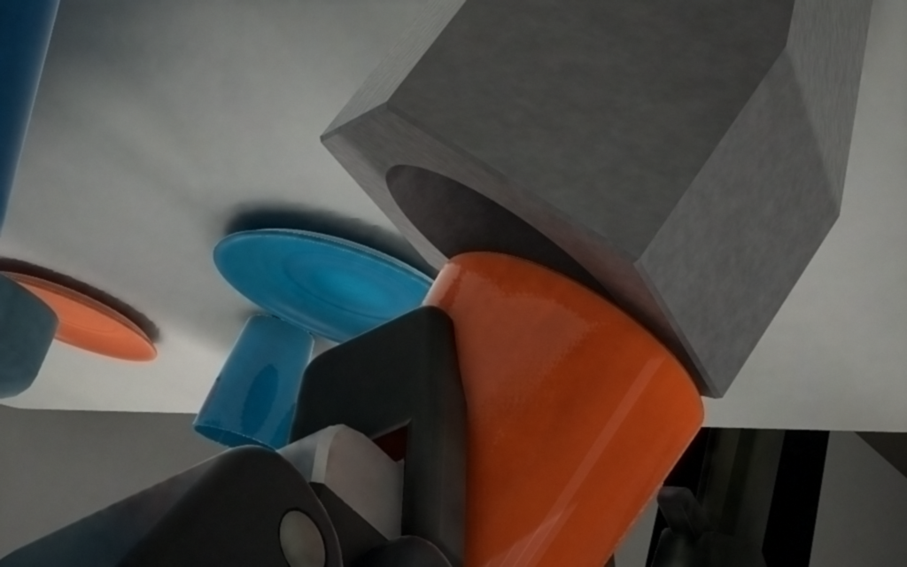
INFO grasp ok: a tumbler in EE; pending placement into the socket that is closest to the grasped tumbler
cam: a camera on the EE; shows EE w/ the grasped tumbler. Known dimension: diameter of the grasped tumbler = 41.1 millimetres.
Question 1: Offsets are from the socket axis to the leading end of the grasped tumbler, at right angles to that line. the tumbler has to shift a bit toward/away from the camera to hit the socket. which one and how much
toward, 2 mm

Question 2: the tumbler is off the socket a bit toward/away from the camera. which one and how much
away, 2 mm

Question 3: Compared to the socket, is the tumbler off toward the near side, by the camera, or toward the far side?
Toward the far side, 2 mm.

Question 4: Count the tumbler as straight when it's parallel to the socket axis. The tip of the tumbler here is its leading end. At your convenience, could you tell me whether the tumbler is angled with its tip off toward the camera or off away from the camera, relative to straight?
Away

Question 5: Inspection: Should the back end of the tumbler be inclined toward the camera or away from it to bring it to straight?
The back end should be inclined 10° away from the camera.

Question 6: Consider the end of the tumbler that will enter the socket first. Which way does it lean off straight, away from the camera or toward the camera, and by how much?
Away from the camera, 10°

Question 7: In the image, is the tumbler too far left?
No
